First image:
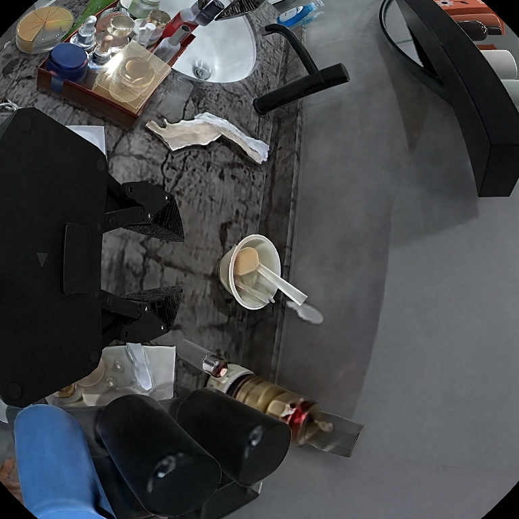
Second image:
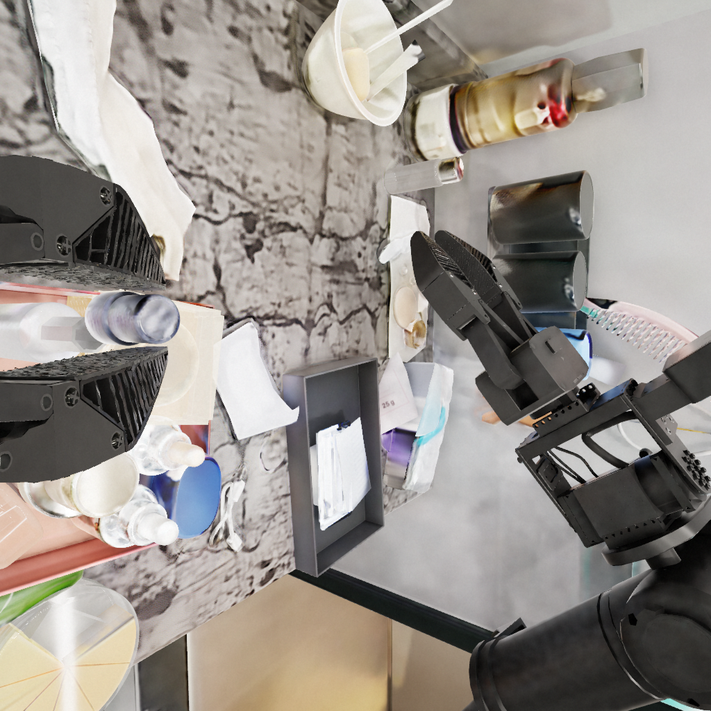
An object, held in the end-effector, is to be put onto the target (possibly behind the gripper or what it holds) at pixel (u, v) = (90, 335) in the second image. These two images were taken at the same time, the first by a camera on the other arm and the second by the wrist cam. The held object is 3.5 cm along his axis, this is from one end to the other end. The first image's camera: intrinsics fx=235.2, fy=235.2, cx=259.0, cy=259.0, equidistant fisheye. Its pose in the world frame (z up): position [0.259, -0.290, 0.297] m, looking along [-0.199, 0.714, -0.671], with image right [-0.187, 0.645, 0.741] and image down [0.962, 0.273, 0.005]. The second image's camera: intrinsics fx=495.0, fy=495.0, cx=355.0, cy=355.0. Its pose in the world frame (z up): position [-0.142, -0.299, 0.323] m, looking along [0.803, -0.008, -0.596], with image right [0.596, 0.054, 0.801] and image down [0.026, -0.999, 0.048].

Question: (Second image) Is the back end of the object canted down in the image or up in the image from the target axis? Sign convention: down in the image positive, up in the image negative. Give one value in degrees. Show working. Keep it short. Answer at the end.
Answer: Leading end at (112, 318)
30 mm back along its center line: (152, 319)
If it were straight, that would be at (153, 318)
The difference has a component of 0.5 px down in the image
At about 2.75 px/mm, that's 0.5 / 2.75 = 0.2 mm
Its back end leans asin(0.2 / 30) = 0° that way
Final answer: 0
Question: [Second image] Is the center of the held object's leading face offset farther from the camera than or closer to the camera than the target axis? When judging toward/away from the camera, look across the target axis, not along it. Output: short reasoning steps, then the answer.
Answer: The second image: leading end at (112, 318), target at (90, 335)
The first image: leading end at (200, 20), target at (185, 28)
Let g be the gap along the axis, d the offset away from the second image's camera, and s the offset downward in the second image
s ≈ -7.2 mm
In the second image it looks 7.3 mm out along the axis: 0.43 g + 0.9 d + 0.03 s = 7.3
In the first image it looks 19.3 mm out along the axis: 0.84 g - 0.54 d - 0.01 s = 19.3
Solving: g = 21.6 mm, d = -2.0 mm
Final answer: Closer
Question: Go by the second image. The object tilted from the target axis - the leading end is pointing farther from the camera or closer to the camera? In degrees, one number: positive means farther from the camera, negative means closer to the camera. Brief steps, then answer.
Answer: If it were straight, the object would be seen about 27° from end-on
It's seen about 26° from end-on
Its back end leans 27 - 26 = 1° closer to the camera, so its leading end points farther from the camera
Final answer: +1
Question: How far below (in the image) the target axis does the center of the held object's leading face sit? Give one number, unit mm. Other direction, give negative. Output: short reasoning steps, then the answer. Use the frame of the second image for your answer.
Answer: Leading end at (112, 318), target at (90, 335)
Gap along the axis ≈ 21.7 mm
Pushed straight on, it lands at (86, 318)
Its miss has a component of 16.7 px up in the image
Scale that way ≈ 2.33 px/mm
Offset = 16.7 / 2.33 = 7.2 mm
Final answer: -7.2
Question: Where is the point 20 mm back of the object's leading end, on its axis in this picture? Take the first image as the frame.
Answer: (211, 11)
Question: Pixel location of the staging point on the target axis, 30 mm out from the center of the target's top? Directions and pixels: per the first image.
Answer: (200, 14)
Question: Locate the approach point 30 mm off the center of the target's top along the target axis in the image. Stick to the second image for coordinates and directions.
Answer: (127, 336)
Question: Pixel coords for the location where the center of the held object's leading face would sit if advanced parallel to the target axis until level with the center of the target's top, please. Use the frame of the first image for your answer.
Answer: (190, 30)
